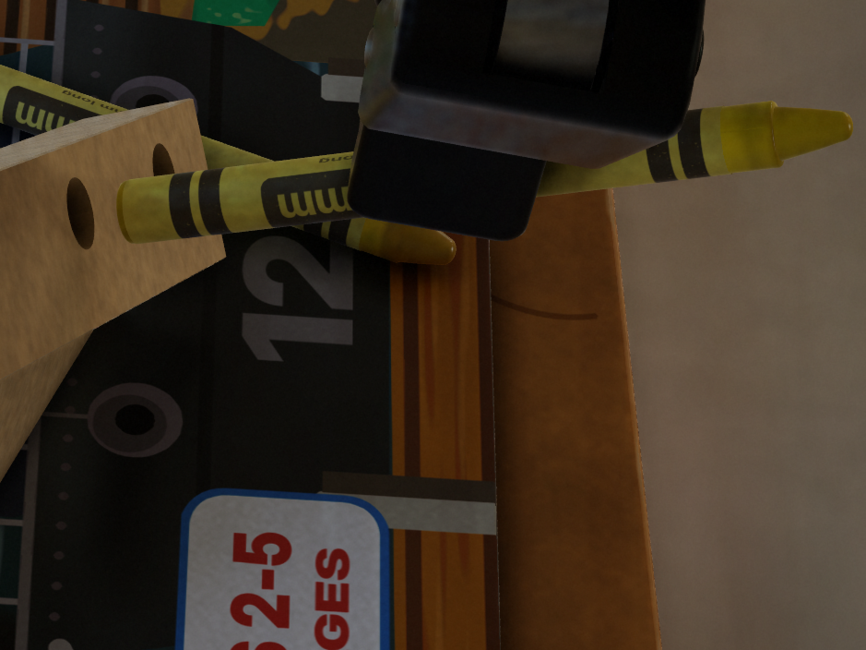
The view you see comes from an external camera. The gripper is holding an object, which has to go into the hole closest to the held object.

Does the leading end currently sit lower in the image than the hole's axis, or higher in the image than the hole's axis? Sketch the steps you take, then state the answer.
Leading end at [126, 212], hole at [80, 213]
Gap along the axis ≈ 6.0 mm
Pushed straight in, it lands at [82, 220]
Its miss has a component of 7.5 px down in the image
Scale that way ≈ 7.99 px/mm
Offset = 7.5 / 7.99 = 0.9 mm
Answer: Lower

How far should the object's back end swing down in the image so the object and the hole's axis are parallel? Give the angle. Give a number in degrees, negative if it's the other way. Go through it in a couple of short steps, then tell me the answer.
Leading end at [126, 212]
50 mm back along its center line: [513, 165]
If it were straight, that would be at [512, 141]
The difference has a component of 24.6 px down in the image
At about 8.3 px/mm, that's 24.6 / 8.3 = 3.0 mm
Its back end leans asin(3.0 / 50) = 3° that way, so its leading end points up in the image
Answer: -3

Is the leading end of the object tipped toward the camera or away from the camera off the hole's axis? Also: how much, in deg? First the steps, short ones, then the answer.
Leading end at [126, 212]
50 mm back along its center line: [513, 165]
If it were straight, that would be at [512, 141]
The difference has a component of 2.6 px toward the camera
At about 1.79 px/mm, that's 2.6 / 1.79 = 1.5 mm
Its back end leans asin(1.5 / 50) = 2° that way, so its leading end points away from the camera
Answer: Away, 2°

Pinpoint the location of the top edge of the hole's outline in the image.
[73, 177]

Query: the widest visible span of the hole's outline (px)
74 px

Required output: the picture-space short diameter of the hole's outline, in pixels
25 px

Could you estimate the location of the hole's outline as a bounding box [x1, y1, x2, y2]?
[66, 177, 94, 249]

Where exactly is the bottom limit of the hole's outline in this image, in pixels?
[87, 249]

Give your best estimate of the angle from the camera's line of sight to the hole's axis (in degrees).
70°

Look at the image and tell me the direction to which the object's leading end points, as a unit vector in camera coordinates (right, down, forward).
[-0.95, 0.11, 0.31]

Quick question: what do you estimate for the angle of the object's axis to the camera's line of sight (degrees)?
70°
